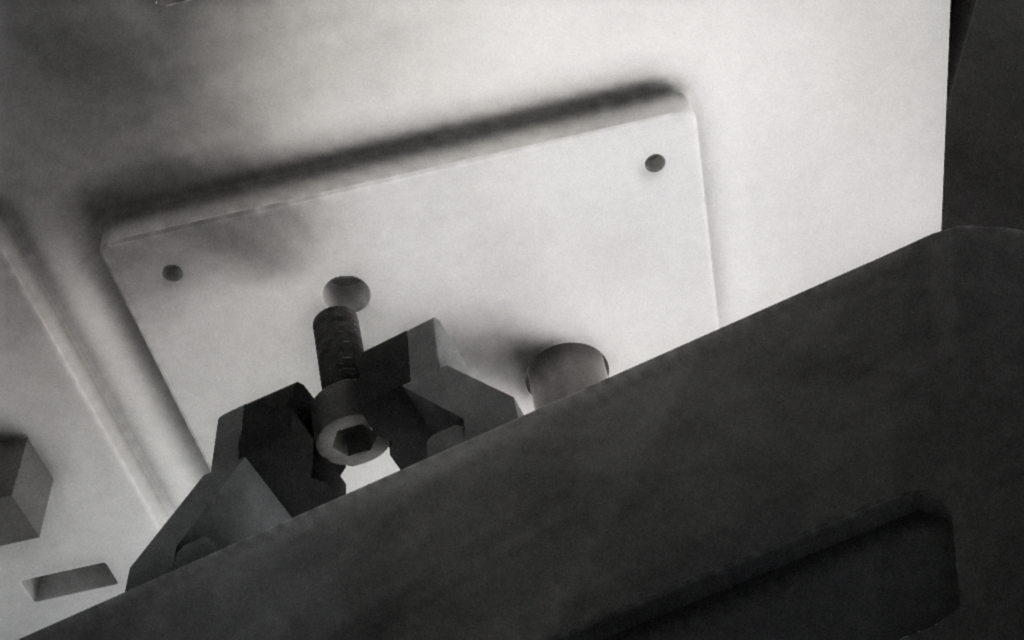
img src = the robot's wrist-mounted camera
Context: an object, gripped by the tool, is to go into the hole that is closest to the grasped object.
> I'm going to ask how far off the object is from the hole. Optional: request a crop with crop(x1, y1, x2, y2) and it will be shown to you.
crop(220, 250, 470, 500)
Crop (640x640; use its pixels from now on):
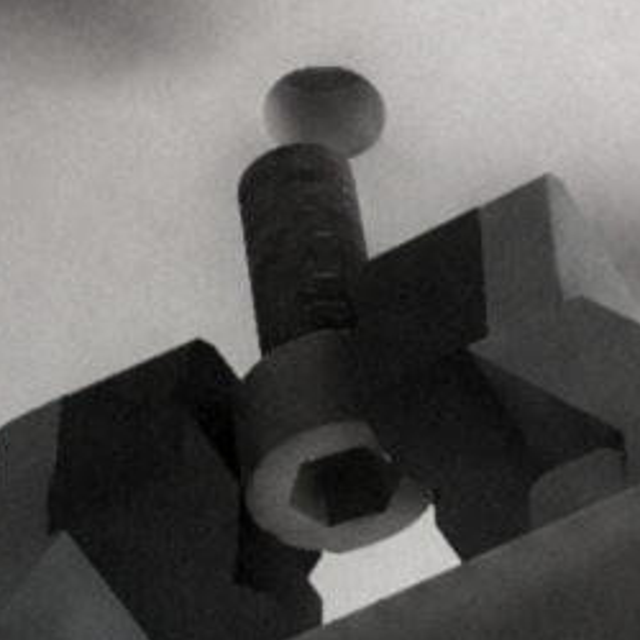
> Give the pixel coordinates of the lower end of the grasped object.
(295, 183)
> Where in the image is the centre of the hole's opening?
(323, 115)
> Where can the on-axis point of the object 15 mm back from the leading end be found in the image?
(320, 337)
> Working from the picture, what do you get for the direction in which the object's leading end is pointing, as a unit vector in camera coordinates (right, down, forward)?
[-0.21, -0.68, 0.70]
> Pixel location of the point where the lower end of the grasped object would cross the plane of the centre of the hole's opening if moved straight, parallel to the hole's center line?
(294, 75)
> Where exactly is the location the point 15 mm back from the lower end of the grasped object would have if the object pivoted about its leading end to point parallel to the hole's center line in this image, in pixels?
(296, 324)
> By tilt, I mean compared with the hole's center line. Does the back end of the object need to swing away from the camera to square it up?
No
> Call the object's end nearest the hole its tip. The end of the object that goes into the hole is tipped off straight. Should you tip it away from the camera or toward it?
away
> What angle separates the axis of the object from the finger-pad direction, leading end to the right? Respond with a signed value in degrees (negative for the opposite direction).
0
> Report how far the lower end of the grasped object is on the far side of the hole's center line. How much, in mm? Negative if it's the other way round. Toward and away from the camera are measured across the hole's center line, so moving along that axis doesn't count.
-3.7
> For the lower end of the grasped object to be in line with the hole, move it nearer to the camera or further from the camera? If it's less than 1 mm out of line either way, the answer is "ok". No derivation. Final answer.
Further
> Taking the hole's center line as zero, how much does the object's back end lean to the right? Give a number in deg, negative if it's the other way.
6
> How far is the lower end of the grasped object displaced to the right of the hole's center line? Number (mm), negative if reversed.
-2.0
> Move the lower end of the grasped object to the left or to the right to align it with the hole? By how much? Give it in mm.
Right, 2.0 mm
